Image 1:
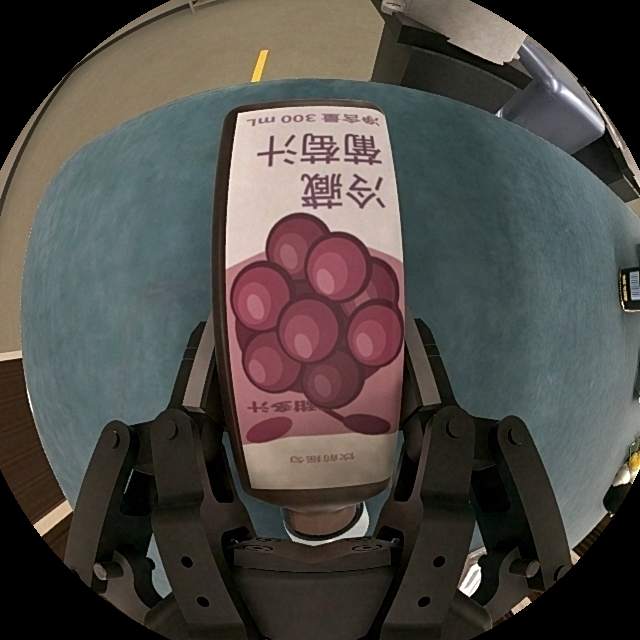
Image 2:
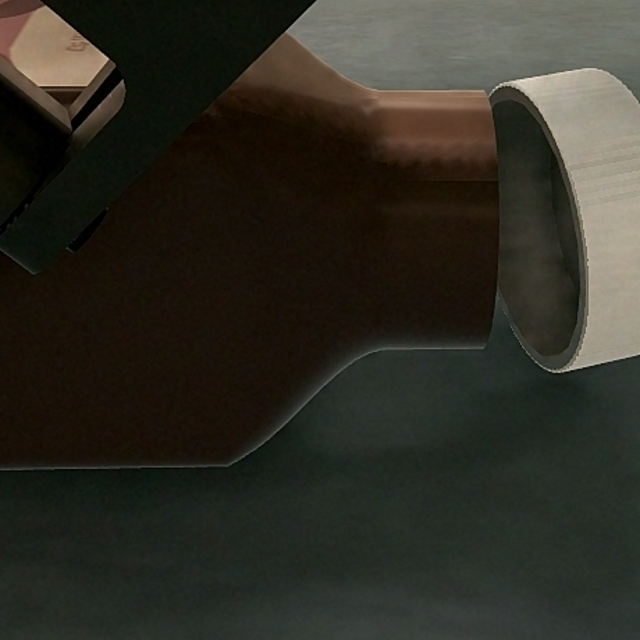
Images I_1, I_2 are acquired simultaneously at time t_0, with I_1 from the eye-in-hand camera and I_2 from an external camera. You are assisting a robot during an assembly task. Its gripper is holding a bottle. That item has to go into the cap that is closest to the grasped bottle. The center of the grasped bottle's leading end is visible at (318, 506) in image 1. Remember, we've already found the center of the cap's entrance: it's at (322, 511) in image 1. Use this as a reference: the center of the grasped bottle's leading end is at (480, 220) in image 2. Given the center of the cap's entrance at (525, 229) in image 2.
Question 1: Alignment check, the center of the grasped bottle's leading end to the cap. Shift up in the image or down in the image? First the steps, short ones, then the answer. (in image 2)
Leading end at (480, 220), cap at (525, 229)
Gap along the axis ≈ 6.6 mm
Pushed straight in, it lands at (526, 211)
Its miss has a component of 17.8 px up in the image
Scale that way ≈ 7.31 px/mm
Offset = 17.8 / 7.31 = 2.4 mm
Answer: Down
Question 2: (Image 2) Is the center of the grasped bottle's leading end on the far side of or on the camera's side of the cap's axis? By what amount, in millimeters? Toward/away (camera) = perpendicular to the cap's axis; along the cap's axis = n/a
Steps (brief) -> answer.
Image 2: leading end at (480, 220), cap at (525, 229)
Image 1: leading end at (318, 506), cap at (322, 511)
Let g be the gap along the axis, d the offset away from image 2's camera, and s the offset downward in image 2
s ≈ -2.4 mm
In image 2 it looks 5.6 mm out along the axis: 0.94 g + 0.34 d = 5.6
In image 1 it looks -1.2 mm across the axis (right is positive): 0.97 d - 0.24 s = -1.2
Solving: g = 6.6 mm, d = -1.8 mm
Answer: Camera's side, 1.8 mm
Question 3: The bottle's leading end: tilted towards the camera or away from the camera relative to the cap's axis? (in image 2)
Towards
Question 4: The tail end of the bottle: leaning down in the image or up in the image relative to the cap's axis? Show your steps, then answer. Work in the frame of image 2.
Leading end at (480, 220)
30 mm back along its center line: (258, 222)
If it were straight, that would be at (264, 263)
The difference has a component of 42.0 px up in the image
At about 7.59 px/mm, that's 42.0 / 7.59 = 5.5 mm
Its tail end leans asin(5.5 / 30) = 11° that way, so its leading end points down in the image
Answer: Up
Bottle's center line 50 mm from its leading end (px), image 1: (313, 417)
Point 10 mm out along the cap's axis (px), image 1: (317, 497)
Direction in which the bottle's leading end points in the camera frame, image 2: [1.00, -0.01, 0.04]
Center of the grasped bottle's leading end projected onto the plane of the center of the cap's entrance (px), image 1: (322, 515)
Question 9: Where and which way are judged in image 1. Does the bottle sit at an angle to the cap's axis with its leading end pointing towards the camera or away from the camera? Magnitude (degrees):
Away, 8°
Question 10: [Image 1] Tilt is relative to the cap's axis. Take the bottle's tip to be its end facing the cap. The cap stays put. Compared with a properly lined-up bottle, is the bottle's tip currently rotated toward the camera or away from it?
The tip is rotated 8° away from the camera.
